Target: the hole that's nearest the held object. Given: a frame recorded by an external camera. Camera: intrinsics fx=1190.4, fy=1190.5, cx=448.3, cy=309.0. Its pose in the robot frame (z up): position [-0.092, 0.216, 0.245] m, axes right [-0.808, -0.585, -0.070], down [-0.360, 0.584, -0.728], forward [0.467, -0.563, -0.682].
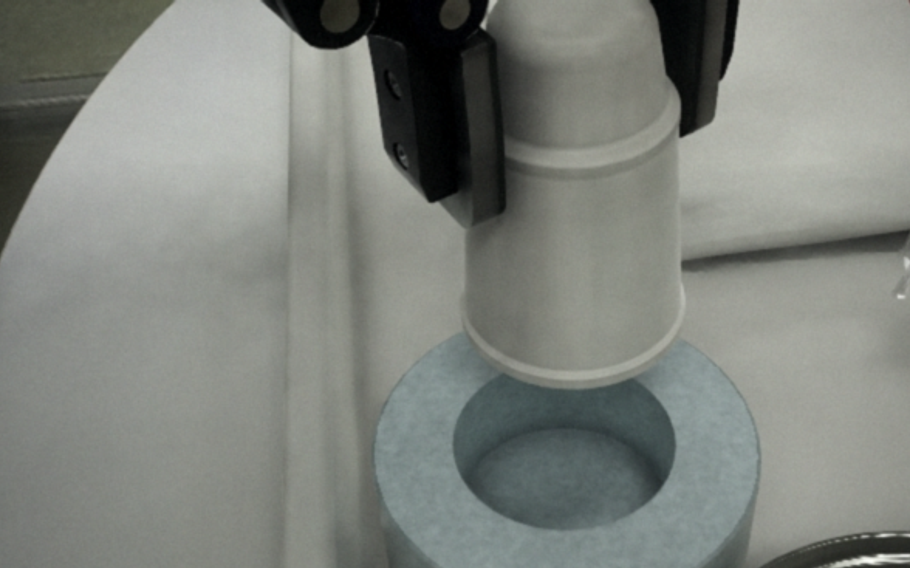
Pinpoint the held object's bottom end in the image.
(571, 308)
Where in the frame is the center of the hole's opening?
(563, 439)
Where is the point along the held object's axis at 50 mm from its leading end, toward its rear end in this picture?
(571, 103)
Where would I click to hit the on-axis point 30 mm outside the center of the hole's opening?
(562, 338)
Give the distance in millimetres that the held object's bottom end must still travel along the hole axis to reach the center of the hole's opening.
25 mm
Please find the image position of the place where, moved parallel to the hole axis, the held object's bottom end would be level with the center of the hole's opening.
(571, 390)
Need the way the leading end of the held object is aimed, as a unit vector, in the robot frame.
[0.00, 0.00, -1.00]
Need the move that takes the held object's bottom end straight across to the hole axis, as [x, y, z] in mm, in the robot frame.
[-5.9, 12.9, 0.0]
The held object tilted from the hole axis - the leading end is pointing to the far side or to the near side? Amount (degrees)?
0 deg
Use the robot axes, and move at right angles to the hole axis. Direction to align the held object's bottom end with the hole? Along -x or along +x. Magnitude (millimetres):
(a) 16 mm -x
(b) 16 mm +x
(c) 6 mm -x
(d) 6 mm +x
c
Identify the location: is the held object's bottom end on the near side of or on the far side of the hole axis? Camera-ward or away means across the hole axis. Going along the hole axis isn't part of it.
far side
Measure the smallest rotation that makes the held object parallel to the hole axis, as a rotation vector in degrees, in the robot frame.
[0, 0, 0]
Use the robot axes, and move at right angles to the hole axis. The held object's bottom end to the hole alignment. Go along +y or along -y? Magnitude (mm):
+y, 13 mm
